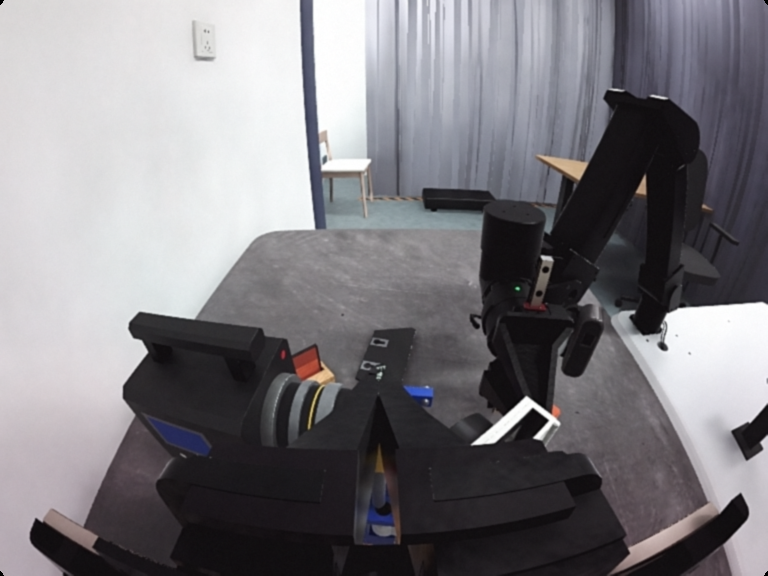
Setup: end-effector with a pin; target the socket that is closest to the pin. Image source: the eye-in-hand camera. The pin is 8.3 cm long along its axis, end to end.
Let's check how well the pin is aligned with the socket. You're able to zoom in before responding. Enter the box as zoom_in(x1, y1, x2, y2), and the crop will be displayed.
zoom_in(330, 450, 430, 550)
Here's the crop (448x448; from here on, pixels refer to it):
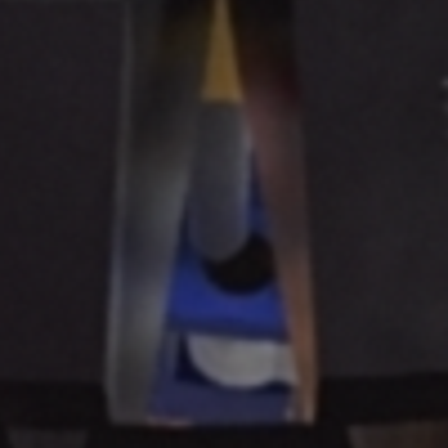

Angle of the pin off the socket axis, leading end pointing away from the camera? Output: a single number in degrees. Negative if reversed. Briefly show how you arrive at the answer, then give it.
Leading end at (218, 248)
50 mm back along its center line: (215, 46)
If it were straight, that would be at (205, 91)
The difference has a component of 44.9 px away from the camera
At about 9.03 px/mm, that's 44.9 / 9.03 = 5.0 mm
Its tail end leans asin(5.0 / 50) = 6° that way, so its leading end points towards the camera
Final answer: -6

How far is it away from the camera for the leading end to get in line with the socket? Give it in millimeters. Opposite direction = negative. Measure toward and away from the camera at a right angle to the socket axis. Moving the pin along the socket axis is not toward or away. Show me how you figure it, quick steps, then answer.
Leading end at (218, 248), socket at (240, 262)
Gap along the axis ≈ 0.9 mm
Pushed straight in, it lands at (218, 250)
Its miss has a component of 13.3 px away from the camera
Scale that way ≈ 7.24 px/mm
Offset = 13.3 / 7.24 = 1.8 mm
Final answer: -1.8

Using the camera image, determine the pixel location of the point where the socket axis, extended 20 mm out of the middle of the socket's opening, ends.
(238, 211)

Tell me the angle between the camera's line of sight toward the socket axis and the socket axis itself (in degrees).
18

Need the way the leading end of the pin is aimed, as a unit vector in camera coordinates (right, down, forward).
[-0.01, 0.88, 0.47]

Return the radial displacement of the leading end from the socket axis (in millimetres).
3.1

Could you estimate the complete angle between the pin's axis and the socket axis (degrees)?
6
